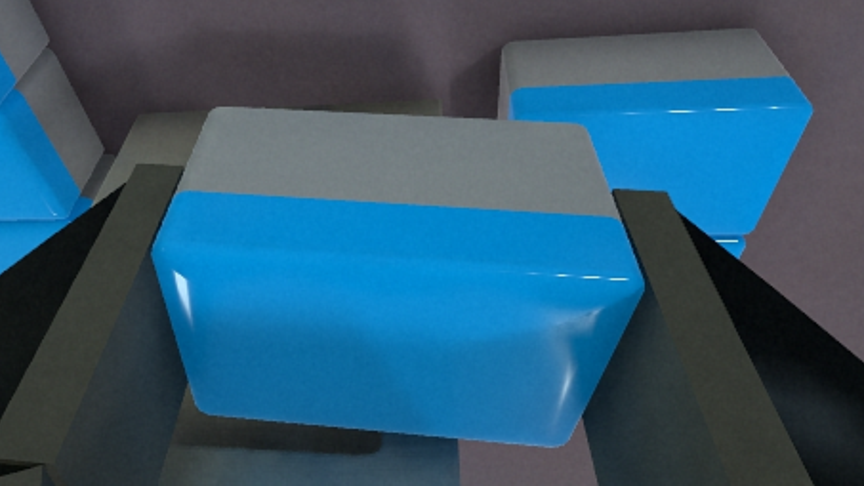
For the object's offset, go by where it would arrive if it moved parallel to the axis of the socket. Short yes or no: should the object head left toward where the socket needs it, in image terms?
Yes
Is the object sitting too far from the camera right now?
No
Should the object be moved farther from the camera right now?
Yes
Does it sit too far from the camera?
No.
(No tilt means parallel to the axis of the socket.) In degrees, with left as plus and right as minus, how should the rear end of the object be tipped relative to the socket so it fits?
+8°
